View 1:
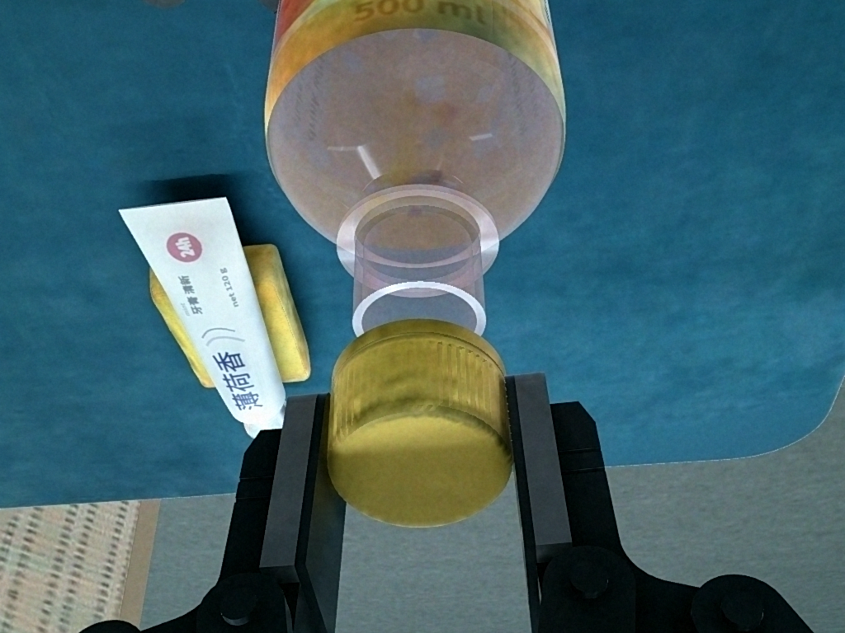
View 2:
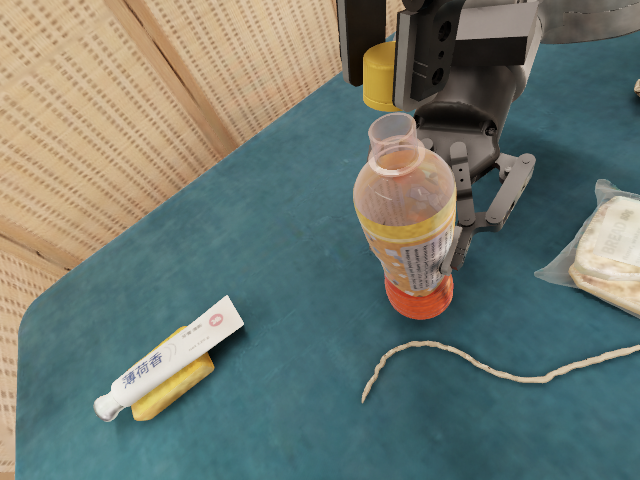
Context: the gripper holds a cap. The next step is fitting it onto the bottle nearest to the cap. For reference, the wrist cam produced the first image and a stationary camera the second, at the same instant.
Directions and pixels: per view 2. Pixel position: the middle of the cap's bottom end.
(393, 95)
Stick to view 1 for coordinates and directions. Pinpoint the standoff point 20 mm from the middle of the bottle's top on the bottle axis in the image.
(419, 414)
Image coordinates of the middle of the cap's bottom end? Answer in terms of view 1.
(419, 385)
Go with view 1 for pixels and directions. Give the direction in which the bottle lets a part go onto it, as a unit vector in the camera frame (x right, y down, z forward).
[-0.01, -0.80, 0.60]
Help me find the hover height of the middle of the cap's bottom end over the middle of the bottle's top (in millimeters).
16.7 mm
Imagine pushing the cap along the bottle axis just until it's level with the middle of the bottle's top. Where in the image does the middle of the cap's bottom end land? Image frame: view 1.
(418, 309)
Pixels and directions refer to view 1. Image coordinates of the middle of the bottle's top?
(419, 324)
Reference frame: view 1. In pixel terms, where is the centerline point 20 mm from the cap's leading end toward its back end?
(420, 472)
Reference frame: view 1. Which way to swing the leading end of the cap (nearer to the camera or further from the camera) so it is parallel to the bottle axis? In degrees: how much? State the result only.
Nearer, 12.7°
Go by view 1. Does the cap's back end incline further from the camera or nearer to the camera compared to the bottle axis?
Nearer
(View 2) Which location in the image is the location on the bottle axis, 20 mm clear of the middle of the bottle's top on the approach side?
(385, 94)
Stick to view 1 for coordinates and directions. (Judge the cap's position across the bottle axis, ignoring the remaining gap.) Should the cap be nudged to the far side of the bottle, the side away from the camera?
Yes
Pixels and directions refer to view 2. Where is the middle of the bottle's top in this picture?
(391, 127)
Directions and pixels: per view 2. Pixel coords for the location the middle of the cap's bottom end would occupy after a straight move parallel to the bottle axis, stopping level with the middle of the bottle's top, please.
(398, 123)
